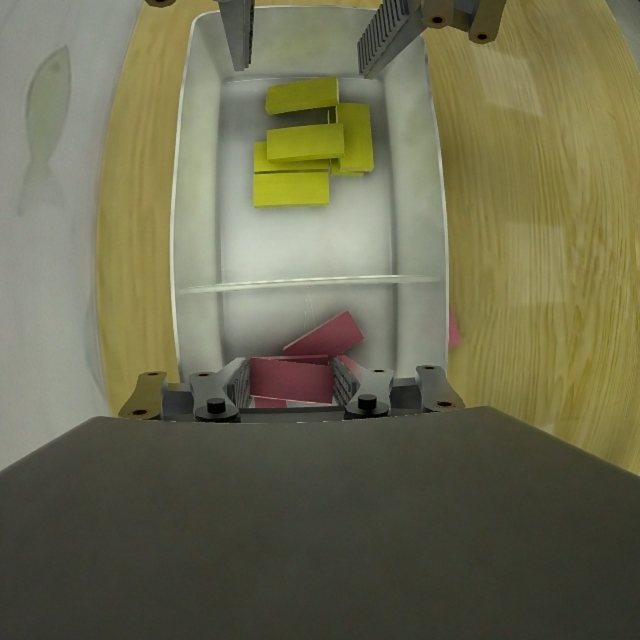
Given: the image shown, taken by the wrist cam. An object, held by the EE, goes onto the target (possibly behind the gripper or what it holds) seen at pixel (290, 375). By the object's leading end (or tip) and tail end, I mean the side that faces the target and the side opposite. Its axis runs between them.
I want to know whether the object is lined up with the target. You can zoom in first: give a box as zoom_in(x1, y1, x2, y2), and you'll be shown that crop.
zoom_in(220, 320, 360, 460)
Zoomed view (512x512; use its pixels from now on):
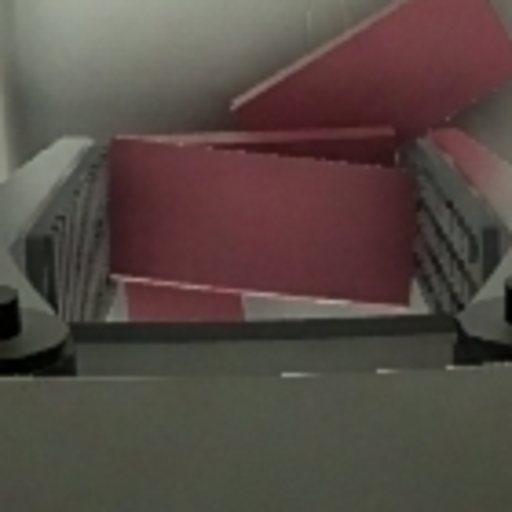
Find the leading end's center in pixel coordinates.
[258, 228]
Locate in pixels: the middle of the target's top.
[256, 202]
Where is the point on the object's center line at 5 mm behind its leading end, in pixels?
[258, 224]
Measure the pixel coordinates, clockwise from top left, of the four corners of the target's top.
[110, 145], [398, 134], [401, 255], [120, 267]
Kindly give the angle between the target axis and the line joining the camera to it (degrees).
17°
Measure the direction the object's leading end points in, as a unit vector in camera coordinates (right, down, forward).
[-0.08, 0.31, 0.95]
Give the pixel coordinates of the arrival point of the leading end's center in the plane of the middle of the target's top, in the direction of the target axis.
[259, 202]
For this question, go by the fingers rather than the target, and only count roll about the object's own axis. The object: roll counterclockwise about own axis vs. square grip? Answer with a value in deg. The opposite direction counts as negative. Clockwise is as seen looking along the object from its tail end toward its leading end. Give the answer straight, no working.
-8
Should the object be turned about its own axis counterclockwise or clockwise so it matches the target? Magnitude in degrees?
counterclockwise, 9°
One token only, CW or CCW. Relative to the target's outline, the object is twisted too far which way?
CW
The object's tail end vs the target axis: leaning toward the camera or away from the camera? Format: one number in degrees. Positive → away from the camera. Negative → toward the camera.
-25
